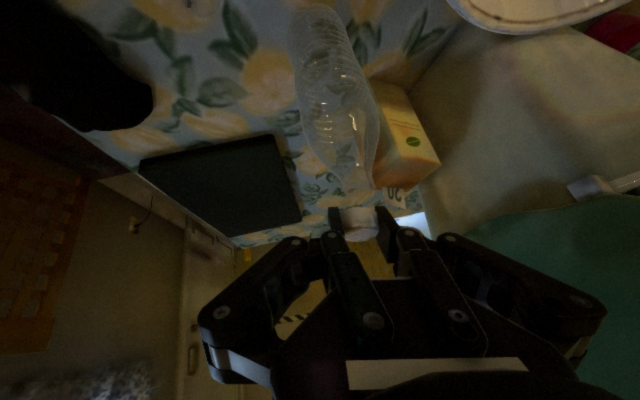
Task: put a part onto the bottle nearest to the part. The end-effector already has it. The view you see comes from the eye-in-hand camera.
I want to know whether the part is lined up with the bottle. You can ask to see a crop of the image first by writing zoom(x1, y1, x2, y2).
zoom(310, 150, 410, 250)
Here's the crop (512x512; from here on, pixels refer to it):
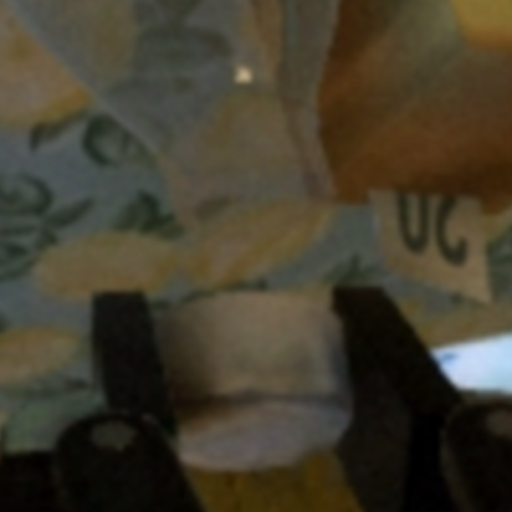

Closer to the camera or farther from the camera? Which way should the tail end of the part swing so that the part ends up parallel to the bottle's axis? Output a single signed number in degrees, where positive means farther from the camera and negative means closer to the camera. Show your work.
Leading end at (237,337)
10 mm back along its center line: (245,406)
If it were straight, that would be at (256,406)
The difference has a component of 2.1 px closer to the camera
At about 2.42 px/mm, that's 2.1 / 2.42 = 0.9 mm
Its tail end leans asin(0.9 / 10) = 5° that way, so its leading end points farther from the camera
Answer: 5

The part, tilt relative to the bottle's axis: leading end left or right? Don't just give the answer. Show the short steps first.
Leading end at (237,337)
10 mm back along its center line: (245,406)
If it were straight, that would be at (256,406)
The difference has a component of 10.4 px left
At about 7.73 px/mm, that's 10.4 / 7.73 = 1.3 mm
Its tail end leans asin(1.3 / 10) = 7° that way, so its leading end points right
Answer: Right
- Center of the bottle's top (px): (256,207)
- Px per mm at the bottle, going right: 7.2
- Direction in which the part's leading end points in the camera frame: [-0.03, -0.87, 0.50]
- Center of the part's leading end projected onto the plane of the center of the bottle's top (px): (205,219)
